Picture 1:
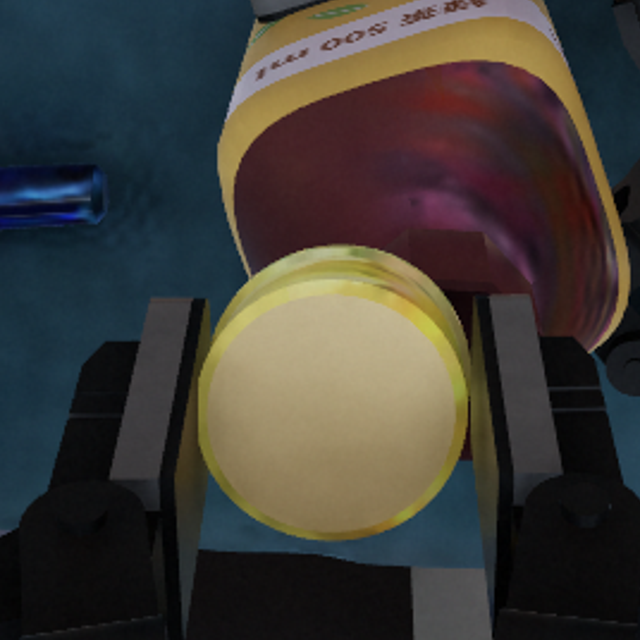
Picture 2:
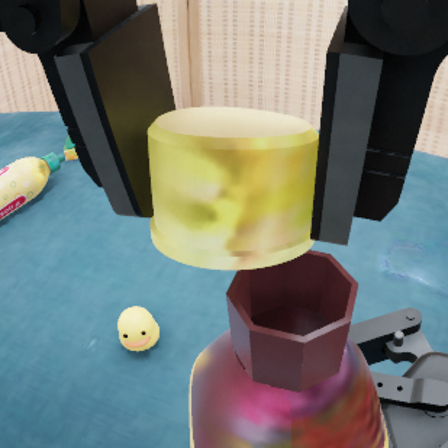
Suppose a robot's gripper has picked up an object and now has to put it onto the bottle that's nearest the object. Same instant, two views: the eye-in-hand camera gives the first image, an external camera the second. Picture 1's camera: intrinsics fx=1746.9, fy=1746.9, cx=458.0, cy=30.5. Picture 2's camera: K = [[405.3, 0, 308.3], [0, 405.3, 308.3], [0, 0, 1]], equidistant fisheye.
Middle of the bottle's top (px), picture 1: (445, 371)
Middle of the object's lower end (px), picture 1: (339, 371)
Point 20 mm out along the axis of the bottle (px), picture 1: (451, 440)
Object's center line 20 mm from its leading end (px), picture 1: (336, 408)
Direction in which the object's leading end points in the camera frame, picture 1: [-0.05, -0.02, 1.00]
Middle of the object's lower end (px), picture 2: (232, 230)
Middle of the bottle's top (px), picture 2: (294, 288)
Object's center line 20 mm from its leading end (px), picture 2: (235, 134)
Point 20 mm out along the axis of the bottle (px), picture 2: (299, 207)
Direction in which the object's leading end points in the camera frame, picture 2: [-0.10, 0.80, 0.59]
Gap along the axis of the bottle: 0.9 cm
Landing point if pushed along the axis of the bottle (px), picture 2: (235, 264)
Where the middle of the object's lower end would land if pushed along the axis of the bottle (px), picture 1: (341, 342)
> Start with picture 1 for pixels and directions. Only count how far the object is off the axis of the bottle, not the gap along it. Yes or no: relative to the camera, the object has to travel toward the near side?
No
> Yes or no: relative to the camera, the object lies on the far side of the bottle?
No
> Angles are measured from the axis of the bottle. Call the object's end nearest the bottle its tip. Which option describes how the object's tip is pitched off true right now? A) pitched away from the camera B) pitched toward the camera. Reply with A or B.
A
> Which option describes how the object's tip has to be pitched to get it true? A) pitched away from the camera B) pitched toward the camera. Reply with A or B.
B
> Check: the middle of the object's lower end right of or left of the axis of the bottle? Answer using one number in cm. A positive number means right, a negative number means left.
-1.4
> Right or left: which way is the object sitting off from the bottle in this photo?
left
